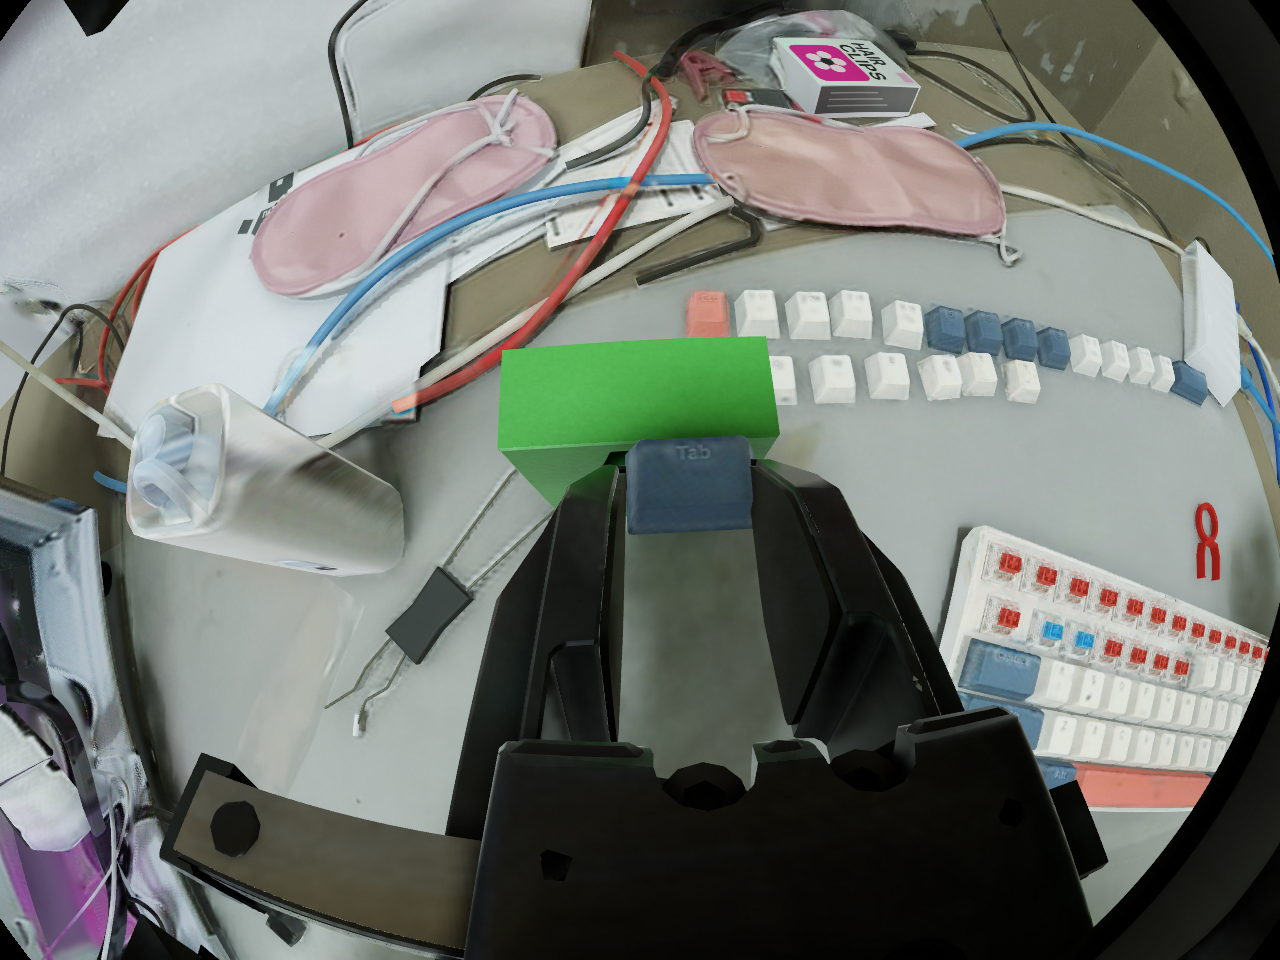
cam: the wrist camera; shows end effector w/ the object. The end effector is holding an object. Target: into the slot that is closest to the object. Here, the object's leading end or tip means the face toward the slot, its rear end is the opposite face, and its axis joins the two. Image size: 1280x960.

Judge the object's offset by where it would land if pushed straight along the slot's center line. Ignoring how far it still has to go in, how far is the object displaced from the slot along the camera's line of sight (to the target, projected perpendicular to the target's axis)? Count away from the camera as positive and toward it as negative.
-13.5 mm
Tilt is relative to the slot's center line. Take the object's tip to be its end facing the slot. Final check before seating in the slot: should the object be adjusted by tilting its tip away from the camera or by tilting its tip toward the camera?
It should be adjusted by tilting its tip 4° toward the camera.
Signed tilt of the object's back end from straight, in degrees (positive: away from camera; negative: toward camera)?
-4°
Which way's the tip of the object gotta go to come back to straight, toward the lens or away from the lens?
Toward
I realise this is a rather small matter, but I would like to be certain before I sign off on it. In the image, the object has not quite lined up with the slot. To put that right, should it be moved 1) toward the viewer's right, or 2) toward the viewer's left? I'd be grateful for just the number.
2
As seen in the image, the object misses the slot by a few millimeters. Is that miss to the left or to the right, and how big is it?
To the right, 5.8 mm
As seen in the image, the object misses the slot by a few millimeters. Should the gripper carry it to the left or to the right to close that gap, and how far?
To the left, 5.8 mm
